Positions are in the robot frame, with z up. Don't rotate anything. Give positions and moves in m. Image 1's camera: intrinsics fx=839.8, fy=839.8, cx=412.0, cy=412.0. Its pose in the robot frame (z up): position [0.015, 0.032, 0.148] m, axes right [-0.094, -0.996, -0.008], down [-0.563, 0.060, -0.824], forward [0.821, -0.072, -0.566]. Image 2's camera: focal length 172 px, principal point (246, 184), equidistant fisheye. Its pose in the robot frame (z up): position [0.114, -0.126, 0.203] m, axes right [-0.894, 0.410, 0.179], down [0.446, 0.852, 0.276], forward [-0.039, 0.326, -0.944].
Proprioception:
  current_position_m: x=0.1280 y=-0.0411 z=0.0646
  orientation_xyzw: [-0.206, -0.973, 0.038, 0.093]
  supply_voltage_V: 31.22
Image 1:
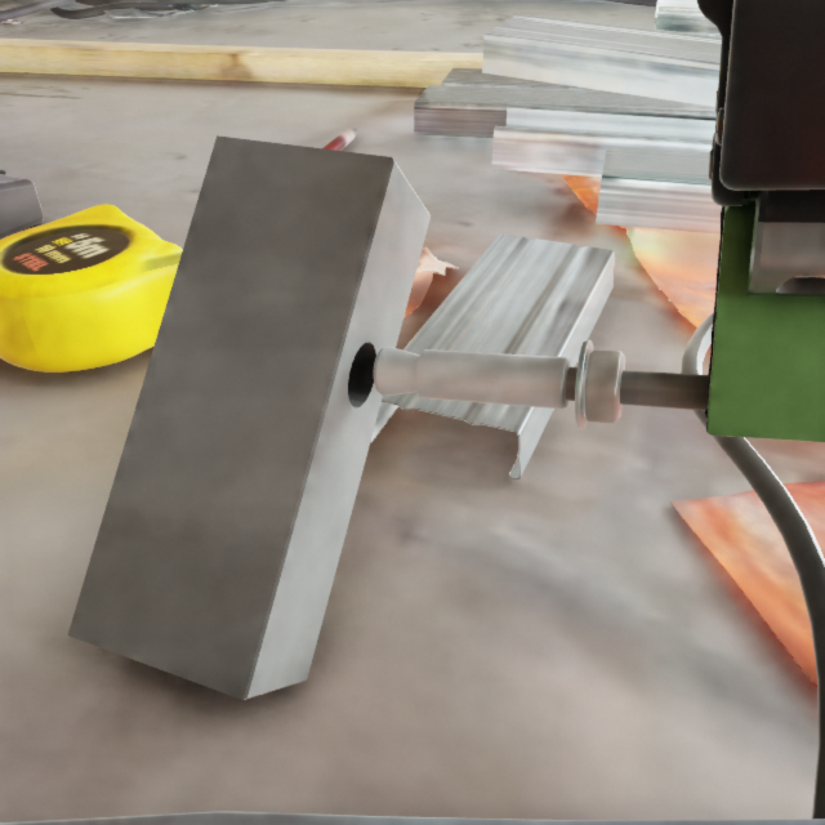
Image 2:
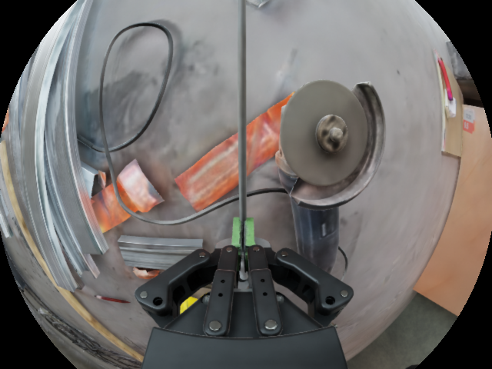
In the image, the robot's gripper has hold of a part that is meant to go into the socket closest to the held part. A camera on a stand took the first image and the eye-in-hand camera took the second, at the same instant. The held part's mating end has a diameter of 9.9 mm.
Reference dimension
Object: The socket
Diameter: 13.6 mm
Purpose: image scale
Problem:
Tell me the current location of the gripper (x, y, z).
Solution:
x=0.1280 y=-0.0411 z=0.0646
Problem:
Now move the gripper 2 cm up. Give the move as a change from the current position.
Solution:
x=0.0000 y=0.0000 z=0.0200
